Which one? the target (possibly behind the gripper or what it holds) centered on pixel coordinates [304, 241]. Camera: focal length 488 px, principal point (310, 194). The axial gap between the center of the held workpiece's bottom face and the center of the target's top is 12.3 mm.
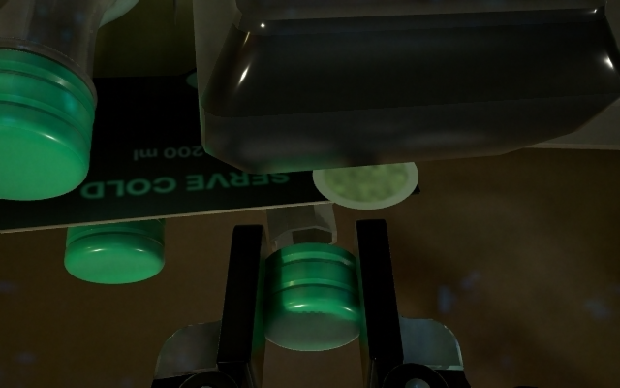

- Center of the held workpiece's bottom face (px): (310, 270)
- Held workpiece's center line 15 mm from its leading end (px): (312, 324)
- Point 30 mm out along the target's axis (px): (320, 348)
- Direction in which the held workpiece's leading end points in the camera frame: [-0.02, -0.75, 0.66]
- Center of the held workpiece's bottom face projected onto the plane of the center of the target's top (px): (304, 227)
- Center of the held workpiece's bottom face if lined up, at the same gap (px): (310, 282)
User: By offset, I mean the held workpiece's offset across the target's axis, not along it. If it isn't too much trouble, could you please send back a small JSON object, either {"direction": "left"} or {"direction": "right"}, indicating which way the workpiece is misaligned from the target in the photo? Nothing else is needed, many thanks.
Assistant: {"direction": "right"}
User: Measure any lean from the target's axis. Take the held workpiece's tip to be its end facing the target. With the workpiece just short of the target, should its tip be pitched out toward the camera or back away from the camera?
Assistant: Out toward the camera
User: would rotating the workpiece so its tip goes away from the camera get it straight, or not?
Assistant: no
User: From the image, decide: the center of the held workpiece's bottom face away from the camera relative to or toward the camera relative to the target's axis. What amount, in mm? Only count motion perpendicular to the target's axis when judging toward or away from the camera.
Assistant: Toward, 9 mm
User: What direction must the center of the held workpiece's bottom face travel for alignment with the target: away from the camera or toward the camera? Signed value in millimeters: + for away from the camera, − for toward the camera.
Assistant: 9
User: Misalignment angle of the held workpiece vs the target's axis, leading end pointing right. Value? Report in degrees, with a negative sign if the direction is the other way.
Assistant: 6.2
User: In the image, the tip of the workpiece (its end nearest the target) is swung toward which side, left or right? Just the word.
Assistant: right
